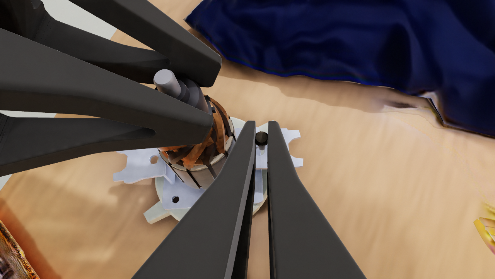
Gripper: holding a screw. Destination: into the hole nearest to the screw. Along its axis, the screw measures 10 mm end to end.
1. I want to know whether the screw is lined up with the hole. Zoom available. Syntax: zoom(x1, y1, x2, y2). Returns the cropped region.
zoom(210, 100, 310, 200)
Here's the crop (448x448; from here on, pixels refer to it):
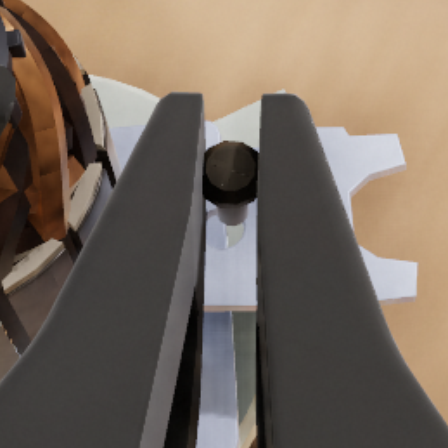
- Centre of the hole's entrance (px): [221, 227]
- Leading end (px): [232, 213]
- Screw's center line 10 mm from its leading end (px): [230, 167]
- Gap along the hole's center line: 13 mm
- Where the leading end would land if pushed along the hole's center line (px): [243, 270]
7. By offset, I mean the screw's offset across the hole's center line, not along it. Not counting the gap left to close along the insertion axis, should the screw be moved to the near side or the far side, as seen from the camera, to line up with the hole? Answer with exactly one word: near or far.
far
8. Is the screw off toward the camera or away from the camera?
toward the camera
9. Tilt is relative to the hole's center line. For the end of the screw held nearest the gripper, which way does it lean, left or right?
right
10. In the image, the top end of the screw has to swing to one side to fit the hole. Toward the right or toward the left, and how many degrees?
Toward the left, 3°
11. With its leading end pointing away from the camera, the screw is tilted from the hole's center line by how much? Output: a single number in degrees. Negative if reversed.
4
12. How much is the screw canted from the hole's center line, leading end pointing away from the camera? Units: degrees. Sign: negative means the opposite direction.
4
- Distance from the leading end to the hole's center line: 5 mm
